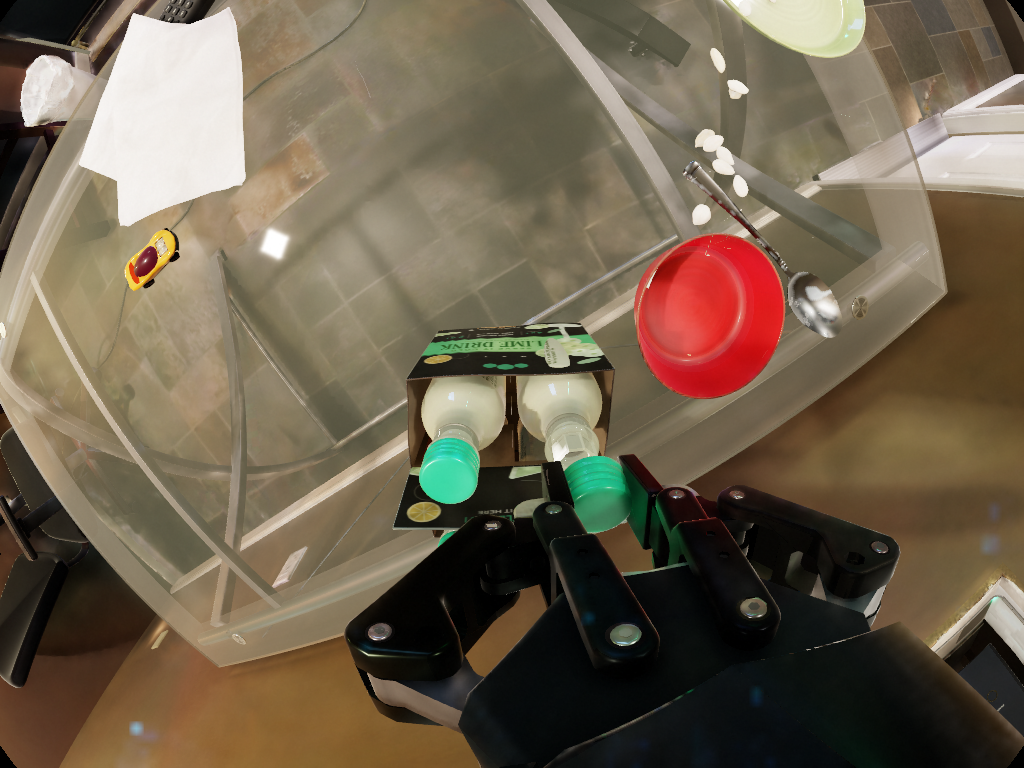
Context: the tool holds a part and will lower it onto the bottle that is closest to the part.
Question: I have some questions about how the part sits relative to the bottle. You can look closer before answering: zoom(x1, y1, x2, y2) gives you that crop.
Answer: zoom(490, 400, 660, 570)
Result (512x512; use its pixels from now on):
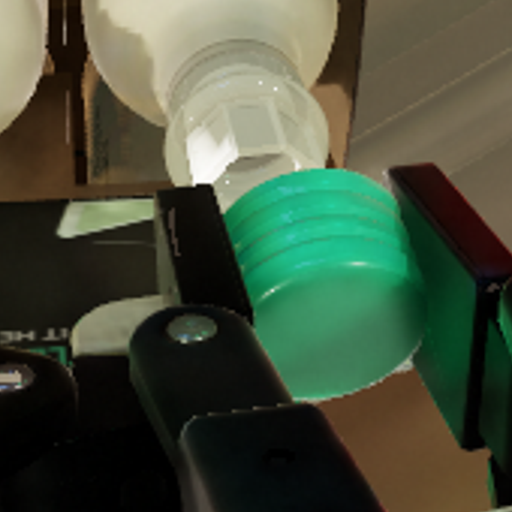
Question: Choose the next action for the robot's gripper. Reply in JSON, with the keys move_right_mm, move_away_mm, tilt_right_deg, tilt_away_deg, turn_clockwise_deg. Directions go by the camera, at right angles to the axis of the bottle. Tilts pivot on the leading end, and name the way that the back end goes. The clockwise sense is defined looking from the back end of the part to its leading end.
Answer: {"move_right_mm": -4.3, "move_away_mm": 4.5, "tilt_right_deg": 1, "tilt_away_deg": -11, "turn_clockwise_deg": 0}
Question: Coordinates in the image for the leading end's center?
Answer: (305, 238)
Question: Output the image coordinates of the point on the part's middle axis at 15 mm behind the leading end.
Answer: (327, 324)
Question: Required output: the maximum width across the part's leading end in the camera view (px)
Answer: 199 px
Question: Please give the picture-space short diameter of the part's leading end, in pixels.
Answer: 136 px
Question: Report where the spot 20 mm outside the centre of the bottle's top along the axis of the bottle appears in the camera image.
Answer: (283, 285)
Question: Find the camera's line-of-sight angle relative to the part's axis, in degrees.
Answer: 46 degrees
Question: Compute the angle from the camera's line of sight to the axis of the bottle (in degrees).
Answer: 33 degrees
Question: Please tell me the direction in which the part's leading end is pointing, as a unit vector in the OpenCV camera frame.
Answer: [-0.04, -0.53, 0.85]
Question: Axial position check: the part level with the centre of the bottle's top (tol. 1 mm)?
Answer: no
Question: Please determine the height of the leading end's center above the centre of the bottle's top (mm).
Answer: 17.7 mm
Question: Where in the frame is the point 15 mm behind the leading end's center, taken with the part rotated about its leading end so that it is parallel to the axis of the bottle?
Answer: (325, 307)
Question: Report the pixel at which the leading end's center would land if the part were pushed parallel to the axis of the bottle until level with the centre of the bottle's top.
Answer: (284, 169)
